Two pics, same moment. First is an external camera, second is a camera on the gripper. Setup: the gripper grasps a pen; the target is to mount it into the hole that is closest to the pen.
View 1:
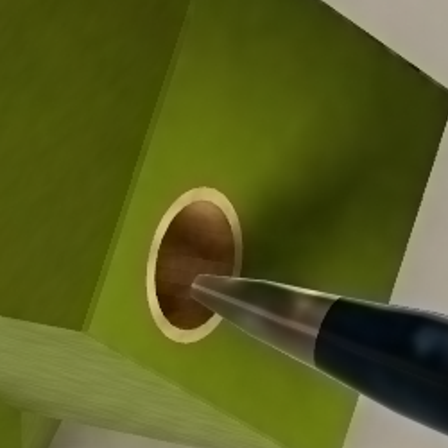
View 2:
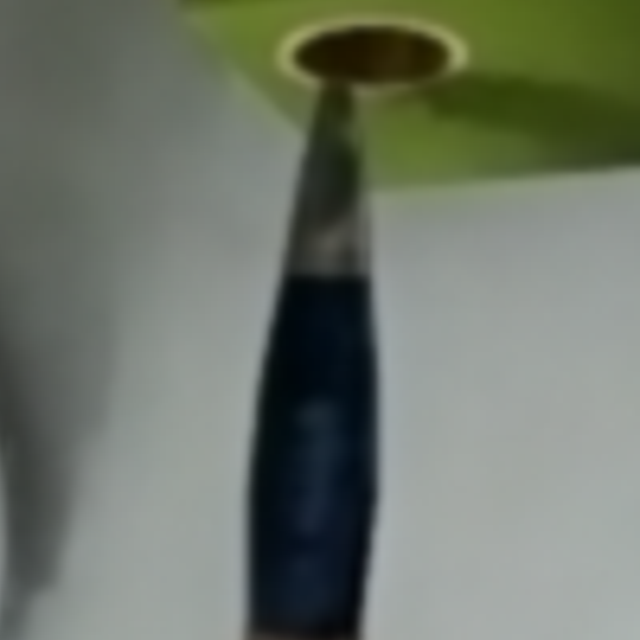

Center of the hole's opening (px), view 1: (195, 265)
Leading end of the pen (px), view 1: (196, 285)
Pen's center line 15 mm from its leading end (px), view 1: (332, 333)
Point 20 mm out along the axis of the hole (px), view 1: (361, 296)
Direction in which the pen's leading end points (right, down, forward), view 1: [-0.87, -0.31, 0.38]
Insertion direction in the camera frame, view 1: [-0.80, -0.16, 0.59]
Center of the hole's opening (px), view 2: (371, 57)
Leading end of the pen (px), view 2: (338, 79)
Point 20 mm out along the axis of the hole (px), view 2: (354, 310)
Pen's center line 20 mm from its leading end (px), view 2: (321, 337)
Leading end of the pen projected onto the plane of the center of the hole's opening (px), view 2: (340, 55)
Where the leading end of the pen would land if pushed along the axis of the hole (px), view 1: (181, 283)

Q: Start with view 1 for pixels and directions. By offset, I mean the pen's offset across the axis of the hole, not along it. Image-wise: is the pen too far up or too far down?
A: Too far down

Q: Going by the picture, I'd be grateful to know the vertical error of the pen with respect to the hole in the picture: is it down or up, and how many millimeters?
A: Down, 1.9 mm

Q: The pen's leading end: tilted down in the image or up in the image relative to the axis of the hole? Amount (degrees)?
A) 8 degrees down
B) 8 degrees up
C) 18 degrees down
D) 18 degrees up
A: B

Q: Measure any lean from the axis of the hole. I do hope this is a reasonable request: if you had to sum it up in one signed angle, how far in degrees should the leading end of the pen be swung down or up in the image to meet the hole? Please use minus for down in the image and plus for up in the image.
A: -8°

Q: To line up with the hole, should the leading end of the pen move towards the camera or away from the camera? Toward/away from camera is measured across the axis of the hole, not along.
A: Away

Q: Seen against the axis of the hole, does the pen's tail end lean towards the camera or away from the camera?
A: Away

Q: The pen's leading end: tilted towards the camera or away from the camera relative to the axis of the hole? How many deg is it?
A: 13 degrees towards

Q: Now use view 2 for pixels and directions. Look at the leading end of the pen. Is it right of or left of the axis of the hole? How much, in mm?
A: 2.5 mm left

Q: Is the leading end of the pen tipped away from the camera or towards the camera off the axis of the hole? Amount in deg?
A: 15 degrees towards
